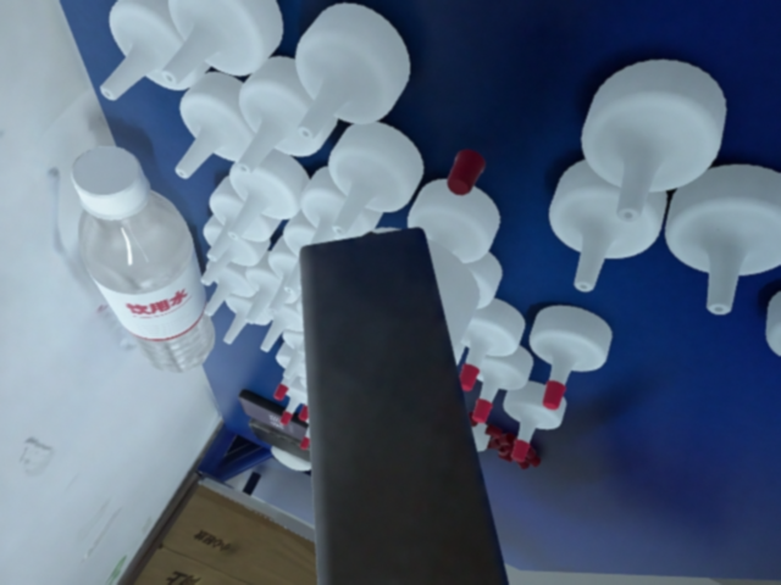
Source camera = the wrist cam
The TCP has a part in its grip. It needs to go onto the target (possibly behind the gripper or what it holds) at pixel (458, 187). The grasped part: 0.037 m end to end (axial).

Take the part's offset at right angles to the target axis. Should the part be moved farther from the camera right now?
No
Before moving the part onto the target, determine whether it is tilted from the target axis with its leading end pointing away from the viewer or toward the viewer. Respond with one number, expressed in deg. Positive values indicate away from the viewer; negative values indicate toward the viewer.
-1.1
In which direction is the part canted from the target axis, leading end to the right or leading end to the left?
right
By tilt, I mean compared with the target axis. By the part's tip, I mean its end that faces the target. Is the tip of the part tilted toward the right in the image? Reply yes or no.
yes
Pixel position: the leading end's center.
(416, 274)
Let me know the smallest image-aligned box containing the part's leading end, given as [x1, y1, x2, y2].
[357, 226, 480, 315]
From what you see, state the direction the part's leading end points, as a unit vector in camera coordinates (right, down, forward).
[0.44, -0.78, 0.45]
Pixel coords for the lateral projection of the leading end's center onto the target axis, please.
(420, 266)
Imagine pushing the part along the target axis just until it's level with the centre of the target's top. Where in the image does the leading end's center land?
(454, 196)
